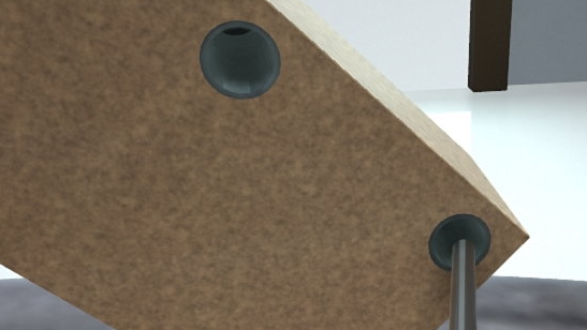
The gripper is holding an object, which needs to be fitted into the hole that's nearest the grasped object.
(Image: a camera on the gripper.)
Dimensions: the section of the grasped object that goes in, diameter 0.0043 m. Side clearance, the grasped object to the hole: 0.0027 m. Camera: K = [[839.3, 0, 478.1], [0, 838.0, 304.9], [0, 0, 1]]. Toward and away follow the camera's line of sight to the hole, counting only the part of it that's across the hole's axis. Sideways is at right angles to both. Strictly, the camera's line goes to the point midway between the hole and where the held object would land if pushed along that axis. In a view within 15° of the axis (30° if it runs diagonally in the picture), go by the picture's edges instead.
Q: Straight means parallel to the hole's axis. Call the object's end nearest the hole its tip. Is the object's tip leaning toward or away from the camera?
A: It's leaning away from the camera.
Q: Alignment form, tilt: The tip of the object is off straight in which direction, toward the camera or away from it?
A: The tip is off straight by 7° away from the camera.
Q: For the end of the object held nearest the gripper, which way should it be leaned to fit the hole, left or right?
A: right
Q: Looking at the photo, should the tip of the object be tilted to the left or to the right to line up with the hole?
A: To the left.
